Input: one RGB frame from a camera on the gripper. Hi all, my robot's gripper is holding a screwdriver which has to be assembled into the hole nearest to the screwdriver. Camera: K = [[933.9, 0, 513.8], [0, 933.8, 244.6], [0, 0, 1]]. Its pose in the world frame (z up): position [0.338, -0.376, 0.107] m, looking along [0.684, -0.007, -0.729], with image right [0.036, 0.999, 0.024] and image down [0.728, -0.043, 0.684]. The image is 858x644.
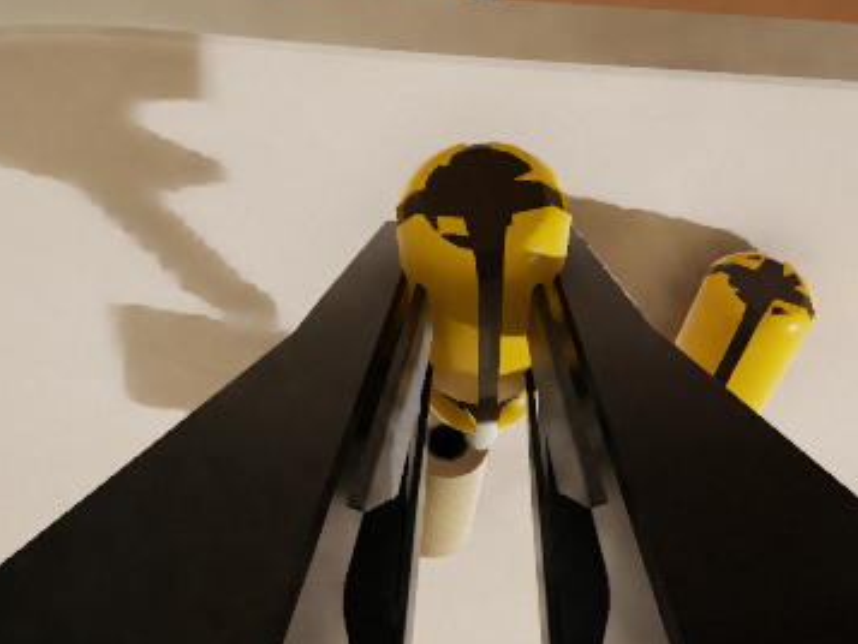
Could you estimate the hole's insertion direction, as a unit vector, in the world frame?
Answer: [0.98, -0.19, 0.00]
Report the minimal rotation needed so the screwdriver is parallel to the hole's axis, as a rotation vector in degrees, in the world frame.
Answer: [-3, -17, -7]
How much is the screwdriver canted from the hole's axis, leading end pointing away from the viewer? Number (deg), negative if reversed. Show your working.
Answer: If it were straight, the screwdriver would be seen about 36° from end-on
It's seen about 18° from end-on
Its back end leans 36 - 18 = 18° toward the viewer, so its leading end points away from the viewer
Answer: +18
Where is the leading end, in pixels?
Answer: (480,440)
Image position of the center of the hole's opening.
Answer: (446,441)
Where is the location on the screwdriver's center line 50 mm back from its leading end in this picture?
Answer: (481,307)
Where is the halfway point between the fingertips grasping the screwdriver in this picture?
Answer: (483,271)
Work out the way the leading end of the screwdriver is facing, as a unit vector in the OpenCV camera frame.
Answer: [-0.03, 0.50, 0.87]
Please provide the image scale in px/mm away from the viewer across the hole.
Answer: 5.1
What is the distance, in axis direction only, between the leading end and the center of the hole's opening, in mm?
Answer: 1.2 mm
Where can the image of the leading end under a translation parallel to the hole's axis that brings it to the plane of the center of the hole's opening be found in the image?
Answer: (479,445)
